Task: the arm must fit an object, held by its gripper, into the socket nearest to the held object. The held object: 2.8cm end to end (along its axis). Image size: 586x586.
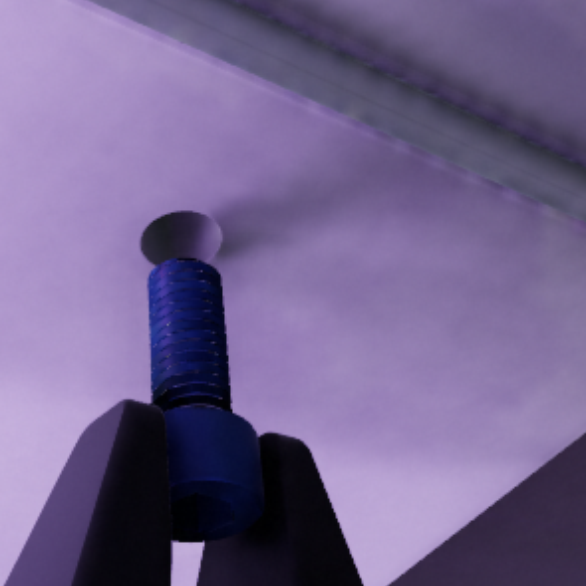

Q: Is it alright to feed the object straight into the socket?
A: No. Swing the object's back end 4° right and 4° towards the camera, pivoting on its leading end. Then slide it straight in.
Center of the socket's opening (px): [181, 241]
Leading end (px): [184, 278]
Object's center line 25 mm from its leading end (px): [197, 481]
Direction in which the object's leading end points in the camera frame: [-0.06, -0.77, 0.63]
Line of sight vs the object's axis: 51°
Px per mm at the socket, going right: 8.9

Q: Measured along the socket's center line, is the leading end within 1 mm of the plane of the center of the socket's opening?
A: No
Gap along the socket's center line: 5 mm
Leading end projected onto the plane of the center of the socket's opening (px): [179, 245]
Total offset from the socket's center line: 1 mm
